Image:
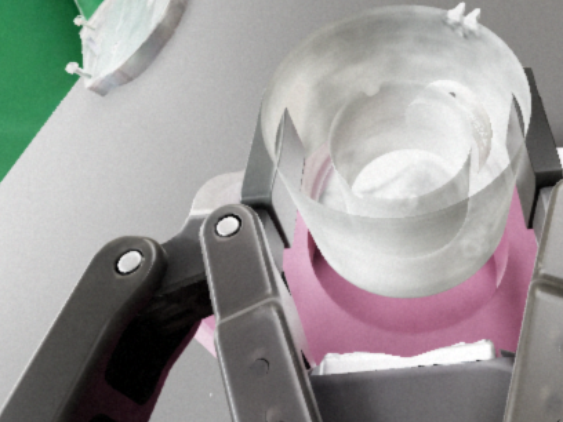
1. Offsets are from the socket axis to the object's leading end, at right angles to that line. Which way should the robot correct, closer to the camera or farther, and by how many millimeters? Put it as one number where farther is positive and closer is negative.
-6.1 mm

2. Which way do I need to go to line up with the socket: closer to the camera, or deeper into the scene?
Closer to the camera.

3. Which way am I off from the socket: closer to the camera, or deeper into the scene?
Deeper into the scene.

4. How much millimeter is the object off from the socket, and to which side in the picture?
1.1 mm to the left

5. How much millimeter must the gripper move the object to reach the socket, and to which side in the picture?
1.1 mm to the right

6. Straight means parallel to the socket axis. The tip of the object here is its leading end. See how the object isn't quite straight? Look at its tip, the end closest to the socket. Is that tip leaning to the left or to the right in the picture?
Right

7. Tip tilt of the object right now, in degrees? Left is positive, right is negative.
-6°

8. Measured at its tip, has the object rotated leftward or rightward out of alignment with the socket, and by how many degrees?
Rightward, 6°

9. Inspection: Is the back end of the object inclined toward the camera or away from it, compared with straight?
The back end is inclined 7° toward the camera.
